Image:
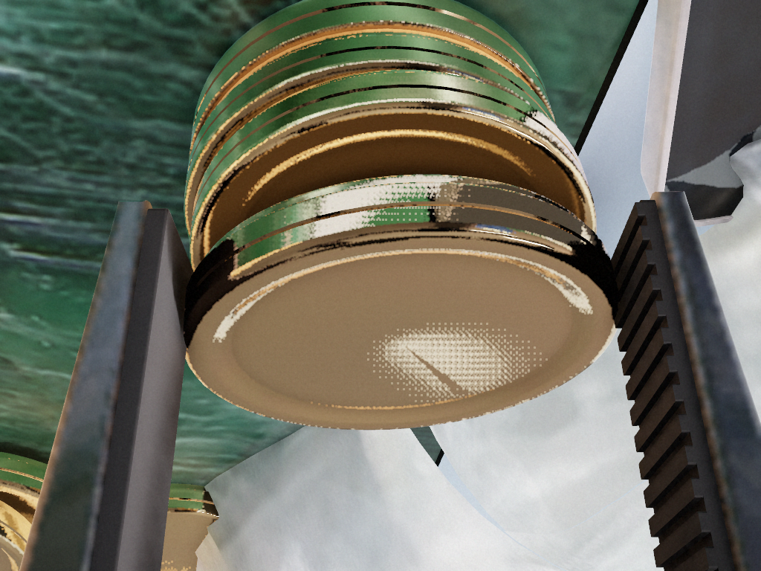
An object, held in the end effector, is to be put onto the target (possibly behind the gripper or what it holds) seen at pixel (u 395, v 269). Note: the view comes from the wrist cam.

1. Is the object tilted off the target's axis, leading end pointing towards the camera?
Yes

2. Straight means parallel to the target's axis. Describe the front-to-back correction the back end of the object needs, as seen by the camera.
Leaning toward the camera

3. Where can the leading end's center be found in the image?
(398, 298)

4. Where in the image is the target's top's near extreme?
(379, 107)

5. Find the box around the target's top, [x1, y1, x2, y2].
[189, 106, 598, 381]

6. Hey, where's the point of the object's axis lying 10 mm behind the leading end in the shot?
(402, 349)

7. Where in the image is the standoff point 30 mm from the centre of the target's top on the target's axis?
(410, 410)

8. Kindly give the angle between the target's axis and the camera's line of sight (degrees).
49°

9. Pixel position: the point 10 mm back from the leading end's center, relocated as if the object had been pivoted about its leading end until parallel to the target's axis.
(402, 344)

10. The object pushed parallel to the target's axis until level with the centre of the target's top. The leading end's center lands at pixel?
(395, 269)
